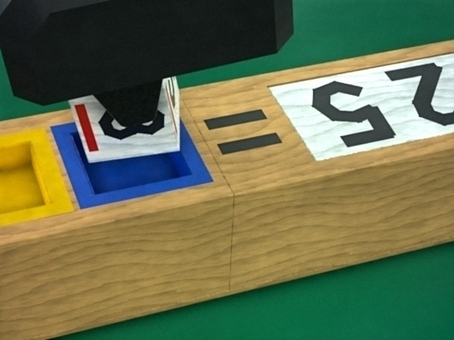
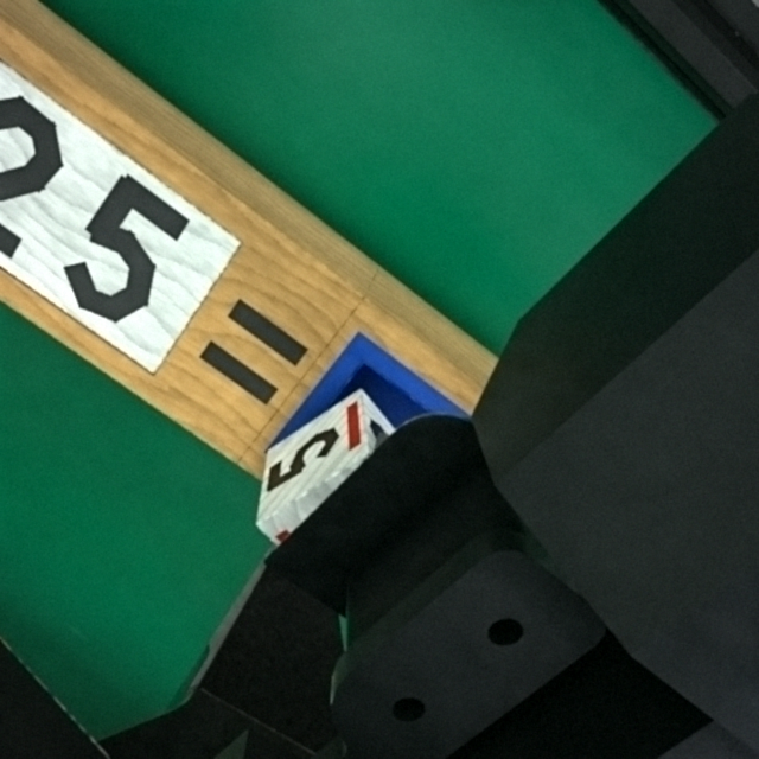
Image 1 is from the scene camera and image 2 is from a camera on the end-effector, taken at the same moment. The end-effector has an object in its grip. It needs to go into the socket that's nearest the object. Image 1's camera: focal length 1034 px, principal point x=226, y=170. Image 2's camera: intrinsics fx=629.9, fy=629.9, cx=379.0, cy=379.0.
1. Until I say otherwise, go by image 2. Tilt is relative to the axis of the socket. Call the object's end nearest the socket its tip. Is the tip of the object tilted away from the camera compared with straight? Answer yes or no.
no
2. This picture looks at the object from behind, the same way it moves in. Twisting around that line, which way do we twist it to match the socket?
Counterclockwise.
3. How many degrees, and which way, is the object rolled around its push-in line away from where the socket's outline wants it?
18° clockwise.
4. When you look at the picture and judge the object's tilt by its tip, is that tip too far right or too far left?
The tip is too far left.
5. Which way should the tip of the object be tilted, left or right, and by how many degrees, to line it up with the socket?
Right, 10 degrees
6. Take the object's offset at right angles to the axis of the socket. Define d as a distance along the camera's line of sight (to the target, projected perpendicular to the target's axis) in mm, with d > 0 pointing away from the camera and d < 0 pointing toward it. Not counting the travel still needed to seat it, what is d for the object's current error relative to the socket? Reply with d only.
4
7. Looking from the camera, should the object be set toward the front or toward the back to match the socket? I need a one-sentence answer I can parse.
It should be set toward the front.
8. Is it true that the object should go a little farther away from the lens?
No
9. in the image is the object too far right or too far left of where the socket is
too far left
